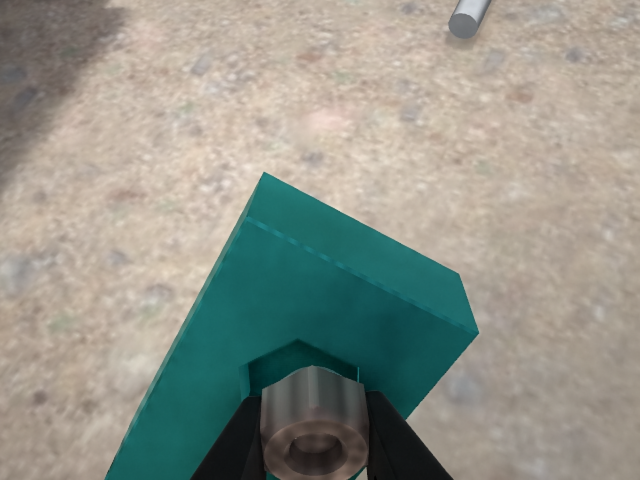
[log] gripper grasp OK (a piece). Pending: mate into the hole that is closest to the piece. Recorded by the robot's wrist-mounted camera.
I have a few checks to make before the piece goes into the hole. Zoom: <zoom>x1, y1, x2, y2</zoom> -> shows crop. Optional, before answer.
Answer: <zoom>140, 170, 450, 480</zoom>
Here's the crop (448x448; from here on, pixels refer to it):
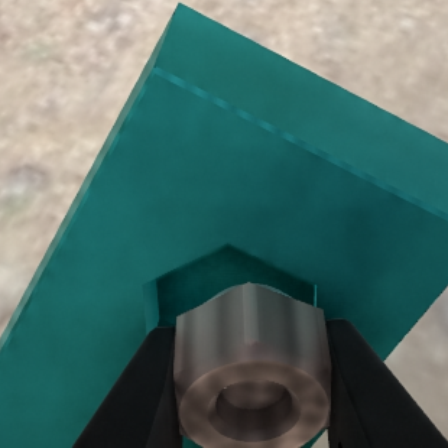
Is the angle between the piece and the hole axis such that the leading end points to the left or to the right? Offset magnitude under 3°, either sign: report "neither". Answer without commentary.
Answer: left
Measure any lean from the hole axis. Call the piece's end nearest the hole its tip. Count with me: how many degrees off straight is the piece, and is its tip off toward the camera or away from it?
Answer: 3.8 degrees, toward the camera.
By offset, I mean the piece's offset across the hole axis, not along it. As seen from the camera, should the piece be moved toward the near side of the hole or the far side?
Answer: far
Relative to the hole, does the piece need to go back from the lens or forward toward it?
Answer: Back from the lens, 2.3 mm.
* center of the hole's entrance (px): (230, 324)
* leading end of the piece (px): (250, 318)
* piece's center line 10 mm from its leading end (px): (252, 375)
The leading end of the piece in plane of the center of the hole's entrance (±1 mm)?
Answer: yes
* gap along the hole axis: 0.8 mm
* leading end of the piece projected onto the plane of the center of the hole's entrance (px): (250, 314)
